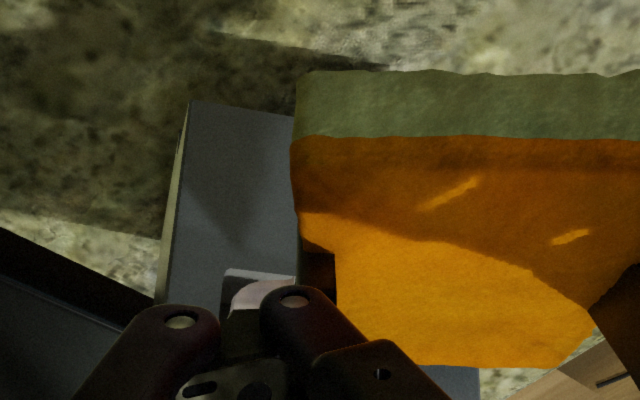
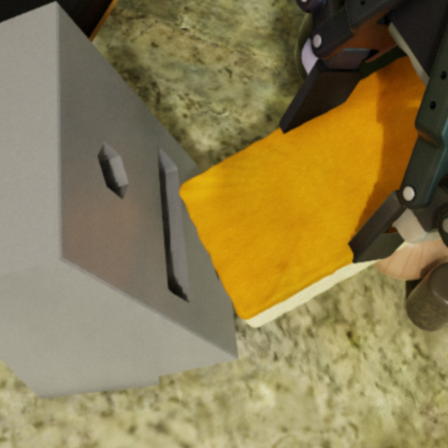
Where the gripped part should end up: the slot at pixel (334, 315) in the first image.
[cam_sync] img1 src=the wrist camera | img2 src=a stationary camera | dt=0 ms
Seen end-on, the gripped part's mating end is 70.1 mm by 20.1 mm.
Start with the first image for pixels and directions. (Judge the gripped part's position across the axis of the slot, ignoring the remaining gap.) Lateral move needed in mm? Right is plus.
-25 mm

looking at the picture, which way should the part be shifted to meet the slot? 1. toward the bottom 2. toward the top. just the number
2

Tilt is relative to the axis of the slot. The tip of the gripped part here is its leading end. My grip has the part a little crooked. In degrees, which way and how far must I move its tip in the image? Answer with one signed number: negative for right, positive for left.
18°

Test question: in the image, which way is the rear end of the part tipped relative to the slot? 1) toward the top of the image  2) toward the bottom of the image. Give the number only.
1
